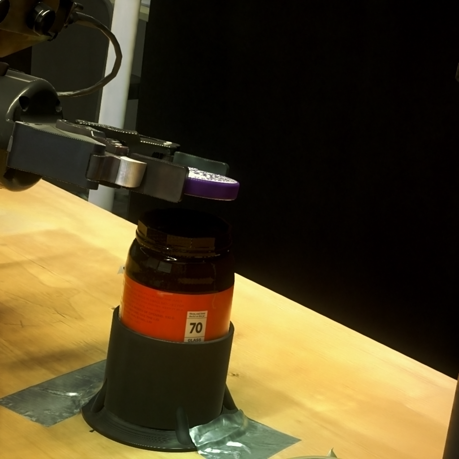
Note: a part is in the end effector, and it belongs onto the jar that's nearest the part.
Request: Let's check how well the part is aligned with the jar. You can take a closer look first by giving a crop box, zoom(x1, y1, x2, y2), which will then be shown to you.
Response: zoom(90, 110, 280, 300)
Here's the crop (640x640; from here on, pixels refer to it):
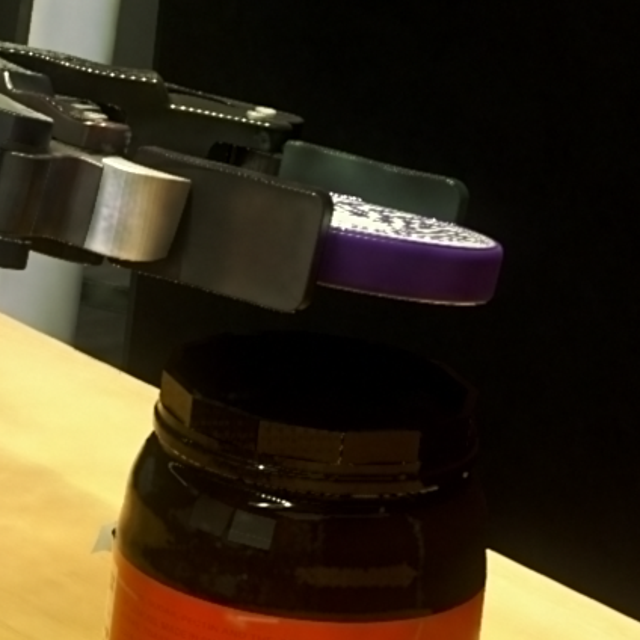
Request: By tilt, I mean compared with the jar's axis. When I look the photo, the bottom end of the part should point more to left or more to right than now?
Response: right
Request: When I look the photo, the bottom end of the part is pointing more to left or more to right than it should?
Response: left
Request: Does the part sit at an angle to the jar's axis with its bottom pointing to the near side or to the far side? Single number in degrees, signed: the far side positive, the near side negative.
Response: -10
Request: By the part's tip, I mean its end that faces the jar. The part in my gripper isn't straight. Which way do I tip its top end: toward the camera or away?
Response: Toward the camera.
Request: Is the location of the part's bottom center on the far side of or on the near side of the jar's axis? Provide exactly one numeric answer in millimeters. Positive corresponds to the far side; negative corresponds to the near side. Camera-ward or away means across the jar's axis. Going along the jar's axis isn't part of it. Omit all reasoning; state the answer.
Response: -4.9
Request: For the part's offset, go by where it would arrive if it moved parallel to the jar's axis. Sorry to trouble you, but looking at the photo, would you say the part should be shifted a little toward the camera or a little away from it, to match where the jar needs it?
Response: away
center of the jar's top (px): [322, 379]
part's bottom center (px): [317, 261]
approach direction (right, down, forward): [-0.12, 0.94, 0.31]
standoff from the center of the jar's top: 24.0 mm
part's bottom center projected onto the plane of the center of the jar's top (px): [303, 385]
